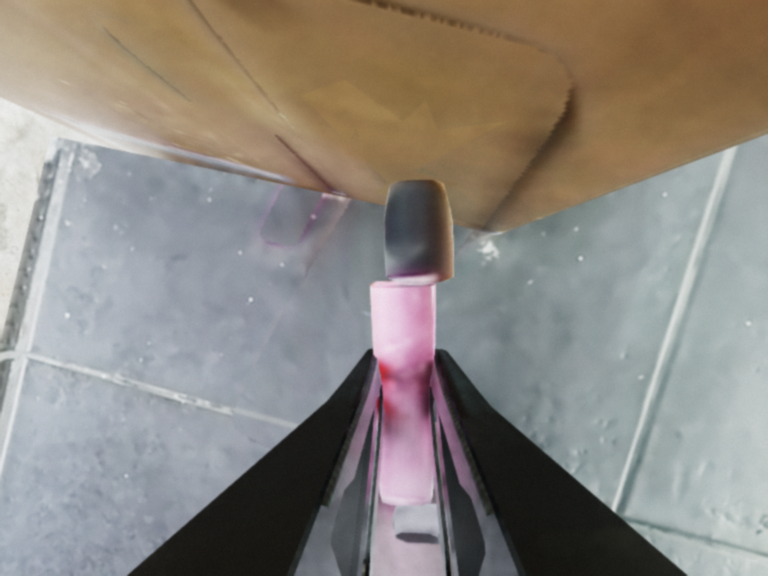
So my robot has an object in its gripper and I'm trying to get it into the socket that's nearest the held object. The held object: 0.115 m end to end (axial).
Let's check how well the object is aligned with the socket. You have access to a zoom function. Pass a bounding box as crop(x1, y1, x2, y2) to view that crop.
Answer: crop(280, 326, 530, 576)
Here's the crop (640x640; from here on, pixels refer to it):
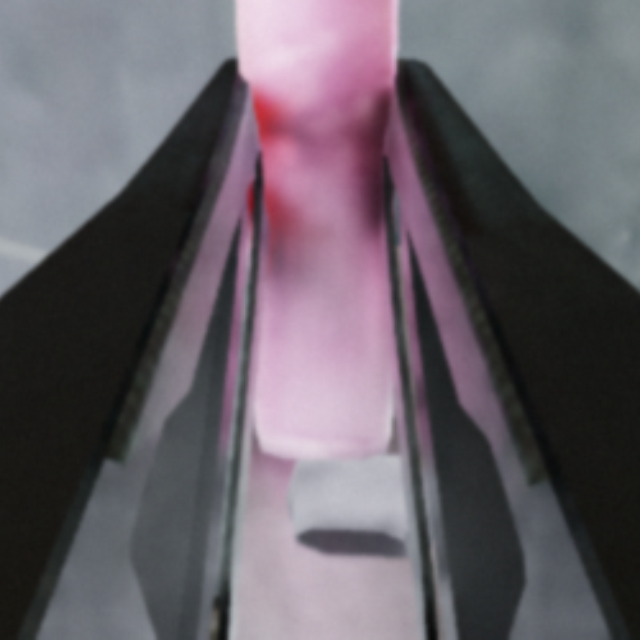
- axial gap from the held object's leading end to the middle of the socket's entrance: 5.4 mm
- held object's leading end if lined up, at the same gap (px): (364, 485)

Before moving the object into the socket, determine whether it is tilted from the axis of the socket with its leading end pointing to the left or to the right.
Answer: right

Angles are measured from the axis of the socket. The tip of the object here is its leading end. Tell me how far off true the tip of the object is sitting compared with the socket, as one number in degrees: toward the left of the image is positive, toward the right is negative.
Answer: -5.8°

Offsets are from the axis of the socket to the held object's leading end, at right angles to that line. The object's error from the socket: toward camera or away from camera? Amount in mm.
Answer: Away from camera, 6.1 mm.

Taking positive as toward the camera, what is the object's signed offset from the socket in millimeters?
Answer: -6.1 mm
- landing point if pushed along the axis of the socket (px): (321, 444)
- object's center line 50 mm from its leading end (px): (317, 146)
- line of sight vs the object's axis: 38.0 degrees
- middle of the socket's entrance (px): (361, 502)

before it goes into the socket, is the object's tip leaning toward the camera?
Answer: yes

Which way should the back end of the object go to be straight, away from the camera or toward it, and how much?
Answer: Toward the camera, 12.7 degrees.
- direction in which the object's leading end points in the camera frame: [0.04, 0.96, 0.29]
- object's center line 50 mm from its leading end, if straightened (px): (343, 215)
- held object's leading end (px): (323, 426)

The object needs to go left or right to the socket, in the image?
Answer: Right

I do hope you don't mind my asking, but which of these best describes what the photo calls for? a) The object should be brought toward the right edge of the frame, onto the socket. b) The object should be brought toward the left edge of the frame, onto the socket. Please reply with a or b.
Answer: a
